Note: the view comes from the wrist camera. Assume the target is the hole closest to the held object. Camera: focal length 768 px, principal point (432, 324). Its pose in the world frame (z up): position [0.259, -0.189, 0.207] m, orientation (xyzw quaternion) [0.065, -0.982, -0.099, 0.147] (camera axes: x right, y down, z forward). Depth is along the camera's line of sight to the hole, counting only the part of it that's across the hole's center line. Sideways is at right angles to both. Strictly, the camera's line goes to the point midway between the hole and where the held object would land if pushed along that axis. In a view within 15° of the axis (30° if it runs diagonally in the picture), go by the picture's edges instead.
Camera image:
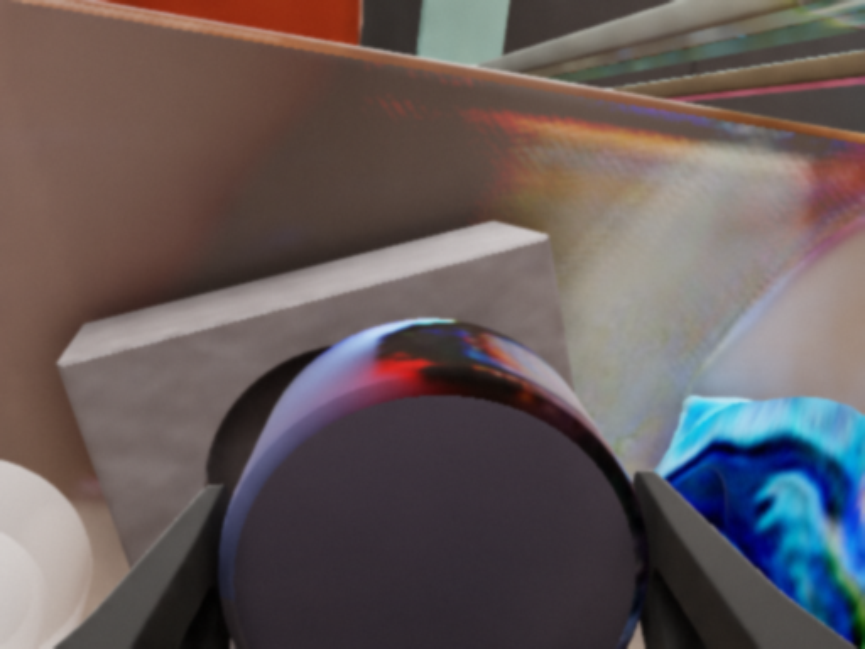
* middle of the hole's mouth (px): (348, 477)
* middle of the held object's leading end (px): (428, 483)
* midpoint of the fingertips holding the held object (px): (432, 503)
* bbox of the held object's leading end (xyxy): [257, 318, 596, 632]
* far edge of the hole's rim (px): (405, 581)
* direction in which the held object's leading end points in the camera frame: [-0.04, -0.23, 0.97]
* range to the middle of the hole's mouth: 18.7 cm
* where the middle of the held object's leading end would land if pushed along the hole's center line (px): (384, 417)
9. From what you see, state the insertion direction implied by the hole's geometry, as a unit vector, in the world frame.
[0.00, 0.00, -1.00]
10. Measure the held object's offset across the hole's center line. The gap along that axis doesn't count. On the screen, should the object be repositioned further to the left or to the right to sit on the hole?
It should be repositioned further to the left.
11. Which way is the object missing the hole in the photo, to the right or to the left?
It's missing it to the right.
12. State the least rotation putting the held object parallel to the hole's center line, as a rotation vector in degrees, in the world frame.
[3, -13, 0]
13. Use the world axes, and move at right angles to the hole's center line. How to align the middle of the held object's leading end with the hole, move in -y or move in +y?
+y
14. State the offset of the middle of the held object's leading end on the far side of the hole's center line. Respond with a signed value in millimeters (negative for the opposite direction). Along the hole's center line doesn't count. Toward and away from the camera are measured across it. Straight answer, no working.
-9.2
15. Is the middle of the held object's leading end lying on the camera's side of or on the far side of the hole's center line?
camera's side
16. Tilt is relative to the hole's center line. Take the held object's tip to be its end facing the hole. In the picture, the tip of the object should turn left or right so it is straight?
left
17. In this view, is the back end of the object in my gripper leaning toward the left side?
Yes
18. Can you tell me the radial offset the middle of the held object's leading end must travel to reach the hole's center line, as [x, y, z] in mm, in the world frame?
[6.5, 15.6, 0.0]
